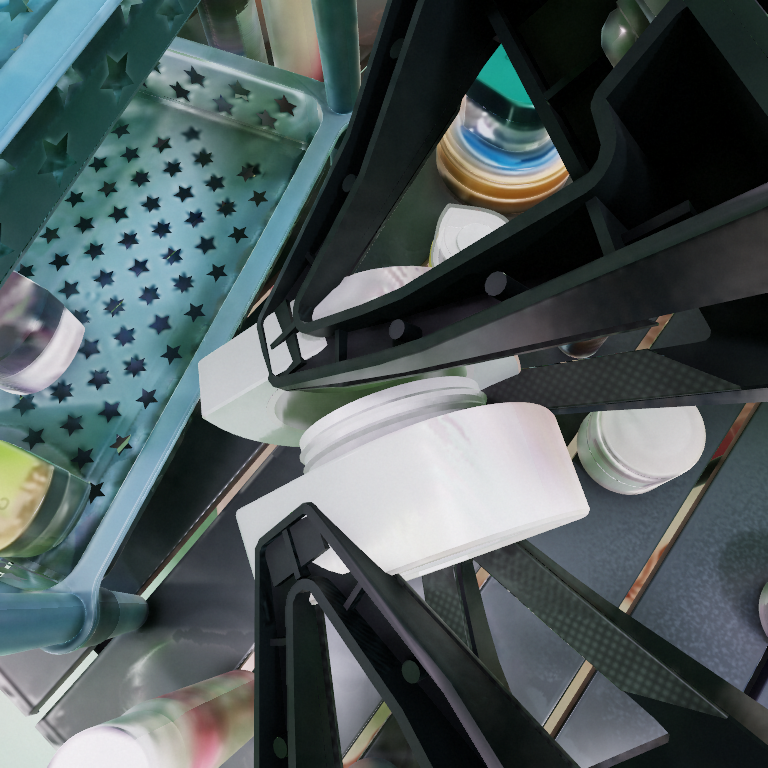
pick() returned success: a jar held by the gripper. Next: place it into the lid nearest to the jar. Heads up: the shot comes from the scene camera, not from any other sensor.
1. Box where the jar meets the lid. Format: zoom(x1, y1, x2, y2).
zoom(160, 250, 610, 700)
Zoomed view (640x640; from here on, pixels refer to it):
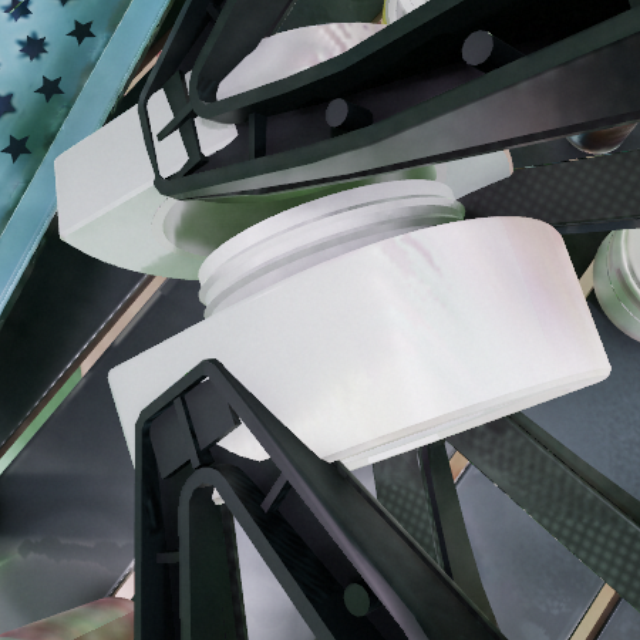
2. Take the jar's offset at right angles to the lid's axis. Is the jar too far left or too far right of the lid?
right
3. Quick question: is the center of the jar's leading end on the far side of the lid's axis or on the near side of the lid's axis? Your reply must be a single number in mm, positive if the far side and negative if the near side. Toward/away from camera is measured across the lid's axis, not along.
-0.6
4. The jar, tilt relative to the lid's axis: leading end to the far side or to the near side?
Near side
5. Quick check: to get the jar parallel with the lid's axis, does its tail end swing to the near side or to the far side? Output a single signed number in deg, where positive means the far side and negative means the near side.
-3
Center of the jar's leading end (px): [327, 239]
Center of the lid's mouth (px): [302, 209]
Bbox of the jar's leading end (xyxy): [198, 179, 452, 290]
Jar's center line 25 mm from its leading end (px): [389, 422]
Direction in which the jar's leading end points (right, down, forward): [-0.31, -0.89, 0.32]
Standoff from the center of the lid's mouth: 5.3 mm
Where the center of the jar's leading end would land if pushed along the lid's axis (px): [319, 203]
